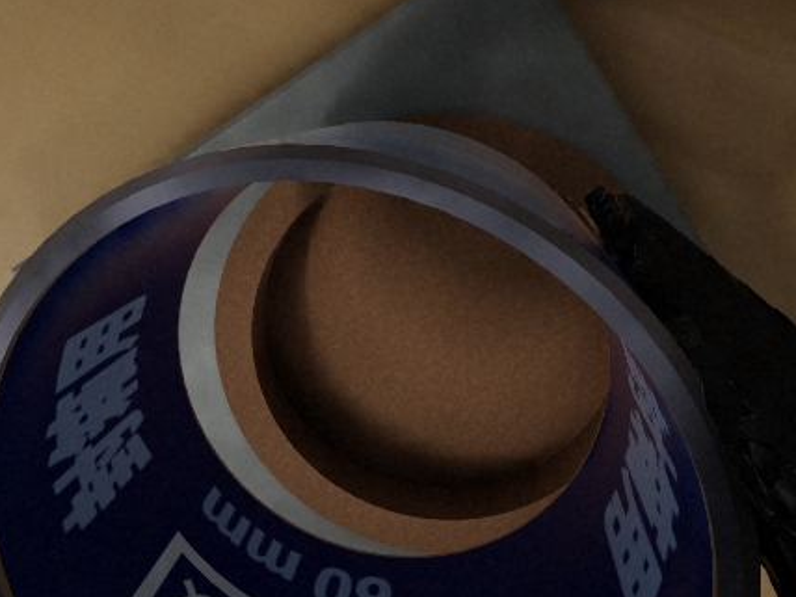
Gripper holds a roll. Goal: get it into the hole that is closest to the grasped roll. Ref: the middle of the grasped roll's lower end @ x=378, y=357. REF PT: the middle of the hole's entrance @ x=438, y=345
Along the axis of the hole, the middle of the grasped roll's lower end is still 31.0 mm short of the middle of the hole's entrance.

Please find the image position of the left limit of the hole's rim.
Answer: x=251, y=338
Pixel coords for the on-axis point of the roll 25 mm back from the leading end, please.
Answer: x=352, y=423
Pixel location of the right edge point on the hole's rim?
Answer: x=641, y=353
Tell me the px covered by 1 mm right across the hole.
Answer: 4.6
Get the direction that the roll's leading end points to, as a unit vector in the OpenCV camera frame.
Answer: [0.23, -0.15, 0.96]
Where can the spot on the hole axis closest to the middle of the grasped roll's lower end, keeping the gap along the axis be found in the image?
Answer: x=445, y=412
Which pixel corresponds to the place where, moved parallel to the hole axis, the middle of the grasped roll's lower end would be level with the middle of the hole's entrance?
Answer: x=385, y=302
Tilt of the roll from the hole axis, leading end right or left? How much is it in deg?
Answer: 5° right
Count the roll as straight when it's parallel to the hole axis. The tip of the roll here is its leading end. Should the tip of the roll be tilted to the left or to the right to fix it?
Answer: The tip should be tilted to the left.
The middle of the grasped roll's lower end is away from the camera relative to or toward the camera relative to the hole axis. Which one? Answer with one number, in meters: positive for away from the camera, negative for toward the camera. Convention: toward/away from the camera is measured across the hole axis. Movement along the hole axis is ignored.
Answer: -0.0097
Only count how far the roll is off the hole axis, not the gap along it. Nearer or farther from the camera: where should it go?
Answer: farther
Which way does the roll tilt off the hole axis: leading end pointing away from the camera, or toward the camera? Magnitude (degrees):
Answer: 1° away
